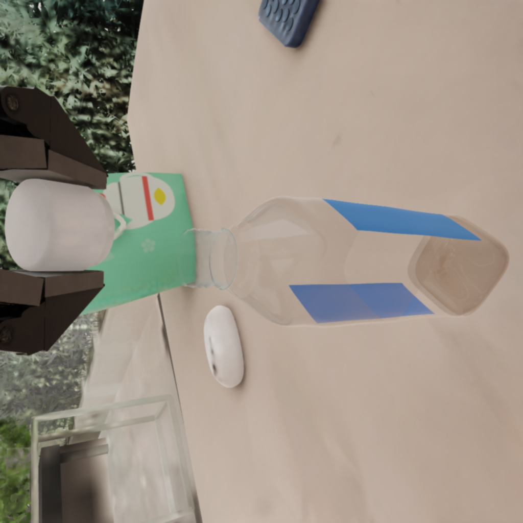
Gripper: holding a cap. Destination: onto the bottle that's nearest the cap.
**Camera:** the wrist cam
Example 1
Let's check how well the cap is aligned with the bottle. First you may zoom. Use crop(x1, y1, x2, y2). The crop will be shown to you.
crop(10, 140, 260, 390)
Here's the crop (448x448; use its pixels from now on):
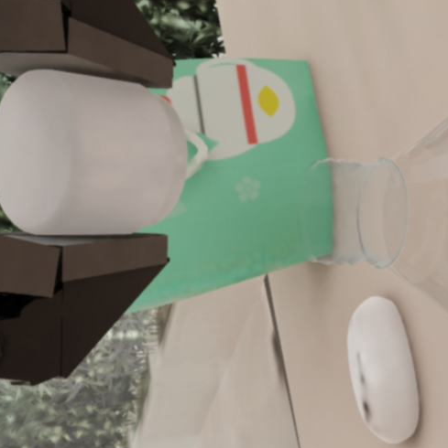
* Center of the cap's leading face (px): (145, 159)
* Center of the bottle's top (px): (322, 211)
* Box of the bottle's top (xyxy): [304, 157, 342, 264]
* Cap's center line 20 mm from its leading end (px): (52, 152)
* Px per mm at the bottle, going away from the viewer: 1.4
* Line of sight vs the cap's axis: 56°
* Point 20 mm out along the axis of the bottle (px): (241, 209)
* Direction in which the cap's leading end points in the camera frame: [0.54, 0.00, 0.84]
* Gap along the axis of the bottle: 41 mm
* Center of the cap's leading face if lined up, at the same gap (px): (142, 207)
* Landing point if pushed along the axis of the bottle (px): (326, 170)
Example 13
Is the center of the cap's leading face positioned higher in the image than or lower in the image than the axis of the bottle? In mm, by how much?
Higher, 10 mm
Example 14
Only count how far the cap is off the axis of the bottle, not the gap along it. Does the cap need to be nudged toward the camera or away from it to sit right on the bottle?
Away from it
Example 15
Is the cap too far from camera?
No
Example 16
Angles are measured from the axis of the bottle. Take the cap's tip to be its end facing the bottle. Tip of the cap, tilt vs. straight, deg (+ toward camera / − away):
-27°
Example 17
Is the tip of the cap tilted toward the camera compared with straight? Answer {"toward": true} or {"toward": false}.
{"toward": false}
